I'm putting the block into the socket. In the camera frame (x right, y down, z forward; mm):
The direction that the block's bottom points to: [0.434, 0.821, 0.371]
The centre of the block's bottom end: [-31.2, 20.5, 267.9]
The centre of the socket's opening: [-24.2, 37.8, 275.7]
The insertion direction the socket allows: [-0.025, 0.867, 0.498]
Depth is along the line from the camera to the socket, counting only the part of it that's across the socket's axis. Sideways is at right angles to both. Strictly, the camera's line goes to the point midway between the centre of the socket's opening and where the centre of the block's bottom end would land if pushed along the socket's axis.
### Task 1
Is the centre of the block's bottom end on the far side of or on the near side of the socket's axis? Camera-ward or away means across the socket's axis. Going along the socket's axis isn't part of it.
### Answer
far side
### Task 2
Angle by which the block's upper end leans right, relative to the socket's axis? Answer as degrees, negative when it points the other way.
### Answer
-26
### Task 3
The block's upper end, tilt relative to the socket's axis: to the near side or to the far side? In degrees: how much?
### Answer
9° to the far side
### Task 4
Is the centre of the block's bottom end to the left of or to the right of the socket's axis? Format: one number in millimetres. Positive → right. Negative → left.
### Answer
-7.2
